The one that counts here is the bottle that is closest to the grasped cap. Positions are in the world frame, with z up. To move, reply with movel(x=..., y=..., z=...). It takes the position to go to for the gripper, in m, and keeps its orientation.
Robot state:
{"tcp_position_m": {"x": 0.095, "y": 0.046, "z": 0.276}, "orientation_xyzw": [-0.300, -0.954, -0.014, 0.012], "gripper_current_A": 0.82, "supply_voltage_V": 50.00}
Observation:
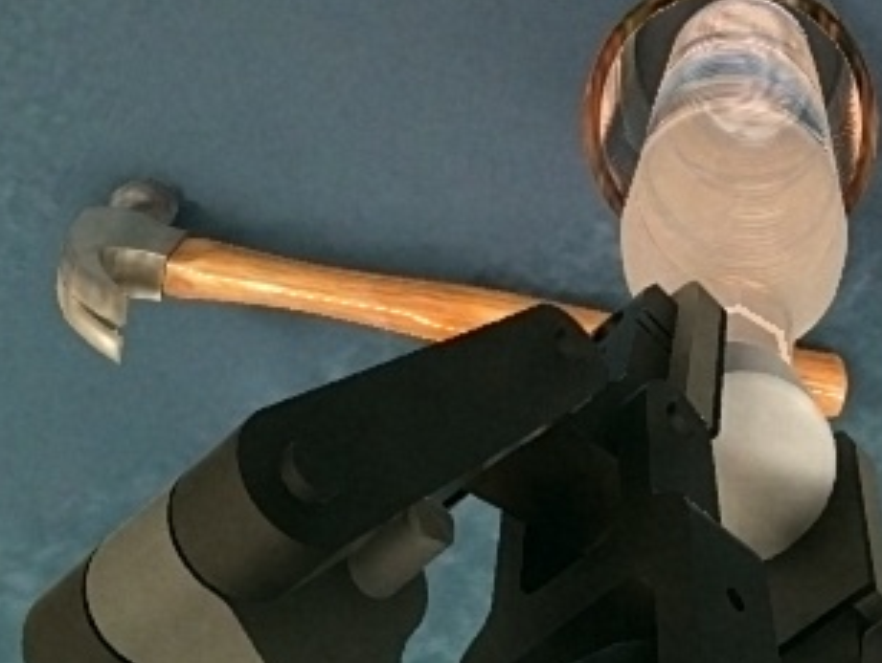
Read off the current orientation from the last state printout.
[-0.300, -0.954, -0.014, 0.012]
